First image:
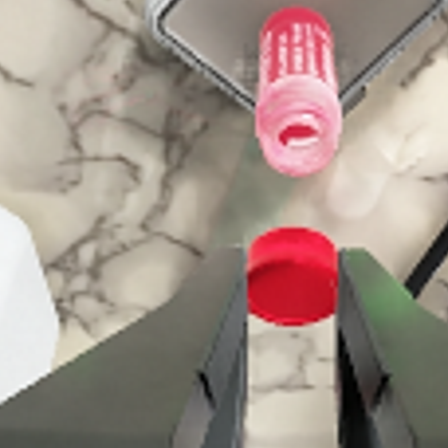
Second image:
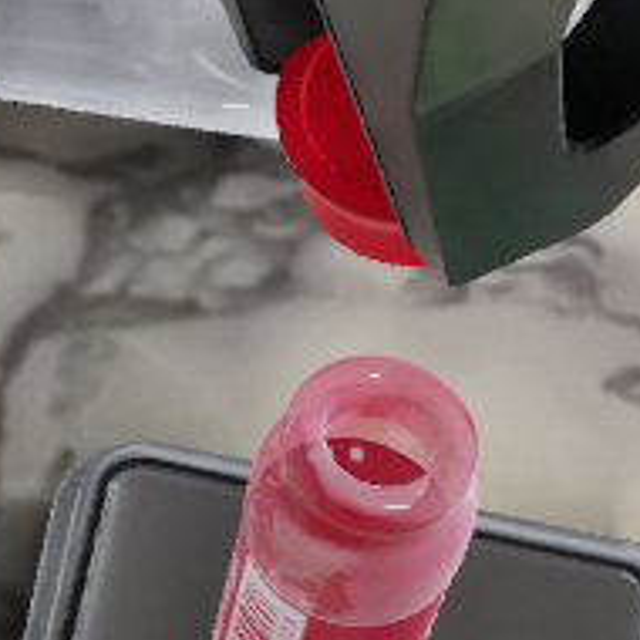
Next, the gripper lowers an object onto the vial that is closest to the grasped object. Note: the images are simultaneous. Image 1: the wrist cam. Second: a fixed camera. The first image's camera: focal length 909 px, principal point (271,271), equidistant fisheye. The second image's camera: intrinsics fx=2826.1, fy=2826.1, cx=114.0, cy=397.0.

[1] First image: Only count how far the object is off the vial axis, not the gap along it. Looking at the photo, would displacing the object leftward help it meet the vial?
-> No

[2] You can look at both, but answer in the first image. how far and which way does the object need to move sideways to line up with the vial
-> 2 mm right

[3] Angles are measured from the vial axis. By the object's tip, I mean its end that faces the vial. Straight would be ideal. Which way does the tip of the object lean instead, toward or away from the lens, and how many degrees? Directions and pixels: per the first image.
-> Toward the lens, 14°

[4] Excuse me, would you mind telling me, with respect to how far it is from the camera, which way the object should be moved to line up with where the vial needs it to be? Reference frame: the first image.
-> Nearer the camera

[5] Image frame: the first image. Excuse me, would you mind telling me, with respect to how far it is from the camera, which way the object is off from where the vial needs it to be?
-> Too far from the camera
